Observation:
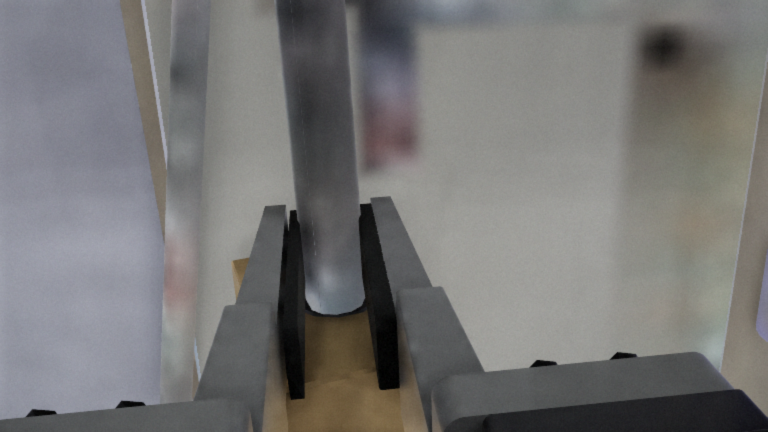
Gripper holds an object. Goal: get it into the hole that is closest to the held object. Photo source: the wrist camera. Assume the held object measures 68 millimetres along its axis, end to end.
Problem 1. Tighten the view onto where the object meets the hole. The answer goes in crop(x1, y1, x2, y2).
crop(130, 50, 490, 410)
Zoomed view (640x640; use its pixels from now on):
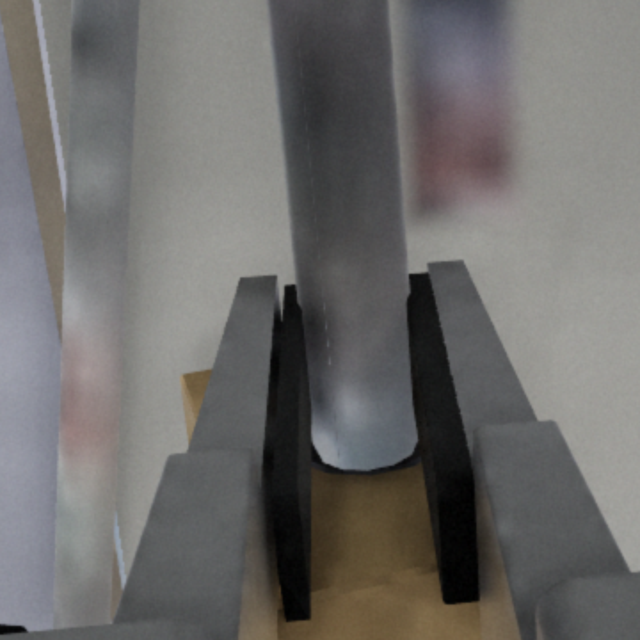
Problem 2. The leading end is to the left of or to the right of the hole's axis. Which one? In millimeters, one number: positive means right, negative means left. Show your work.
Leading end at (367, 450), hole at (369, 437)
Gap along the axis ≈ 0.2 mm
Pushed straight in, it lands at (367, 452)
Its miss has a component of 2.7 px left
Scale that way ≈ 8.86 px/mm
Offset = 2.7 / 8.86 = 0.3 mm
So: -0.3
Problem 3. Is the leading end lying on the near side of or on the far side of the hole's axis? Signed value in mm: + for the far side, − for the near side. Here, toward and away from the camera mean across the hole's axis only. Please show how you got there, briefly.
Leading end at (367, 450), hole at (369, 437)
Gap along the axis ≈ 0.2 mm
Pushed straight in, it lands at (367, 452)
Its miss has a component of 14.8 px to the near side
Scale that way ≈ 3.98 px/mm
Offset = 14.8 / 3.98 = 3.7 mm
So: -3.7
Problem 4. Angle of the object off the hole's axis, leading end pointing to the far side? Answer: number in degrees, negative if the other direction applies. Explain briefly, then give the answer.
If it were straight, the object would be seen about 63° from end-on
It's seen about 63° from end-on
Its back end leans 63 - 63 = 0°
So: 0
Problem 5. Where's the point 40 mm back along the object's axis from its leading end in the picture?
(335, 95)
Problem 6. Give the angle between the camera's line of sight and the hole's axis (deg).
64°
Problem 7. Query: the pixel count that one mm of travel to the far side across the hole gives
3.9
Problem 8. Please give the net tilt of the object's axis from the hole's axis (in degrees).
0°
